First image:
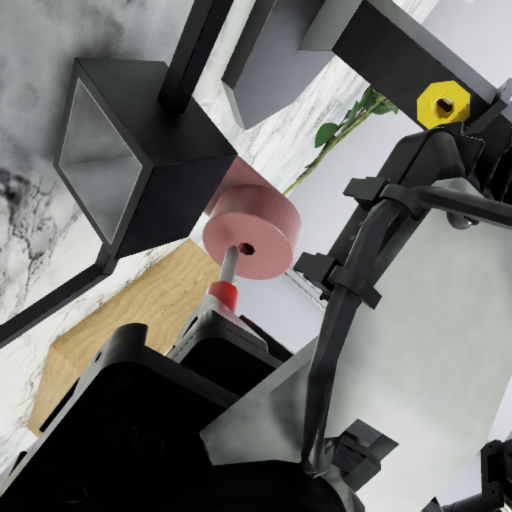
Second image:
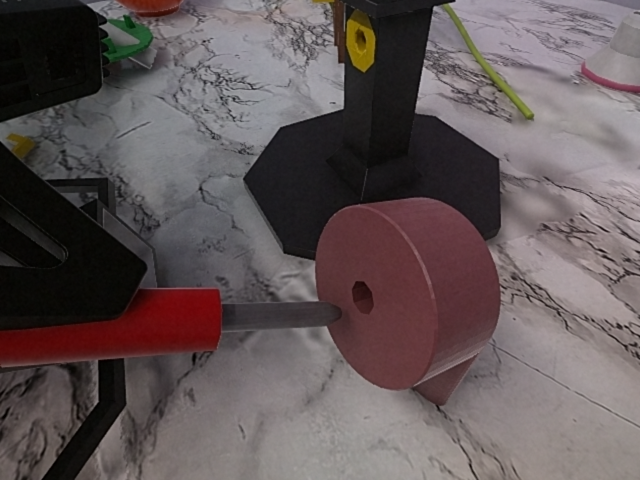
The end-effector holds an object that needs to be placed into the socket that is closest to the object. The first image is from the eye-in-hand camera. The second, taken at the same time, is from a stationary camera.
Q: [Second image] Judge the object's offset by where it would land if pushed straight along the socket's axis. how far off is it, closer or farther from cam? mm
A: farther, 6.8 mm
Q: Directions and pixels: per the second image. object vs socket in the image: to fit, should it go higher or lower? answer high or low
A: high
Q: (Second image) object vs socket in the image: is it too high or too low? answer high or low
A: low
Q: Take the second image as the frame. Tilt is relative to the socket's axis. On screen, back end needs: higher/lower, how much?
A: Lower, 13°
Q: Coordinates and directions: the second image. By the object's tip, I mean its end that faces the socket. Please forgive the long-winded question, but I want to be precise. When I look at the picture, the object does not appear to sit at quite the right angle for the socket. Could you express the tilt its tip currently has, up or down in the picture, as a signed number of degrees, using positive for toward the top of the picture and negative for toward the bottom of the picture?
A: -13°
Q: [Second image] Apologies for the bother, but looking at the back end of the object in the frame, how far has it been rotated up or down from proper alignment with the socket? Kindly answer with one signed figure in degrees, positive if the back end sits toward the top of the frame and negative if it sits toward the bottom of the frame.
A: +13°
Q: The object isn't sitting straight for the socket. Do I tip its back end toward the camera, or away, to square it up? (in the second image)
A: Toward
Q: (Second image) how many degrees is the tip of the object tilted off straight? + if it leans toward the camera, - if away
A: +2°
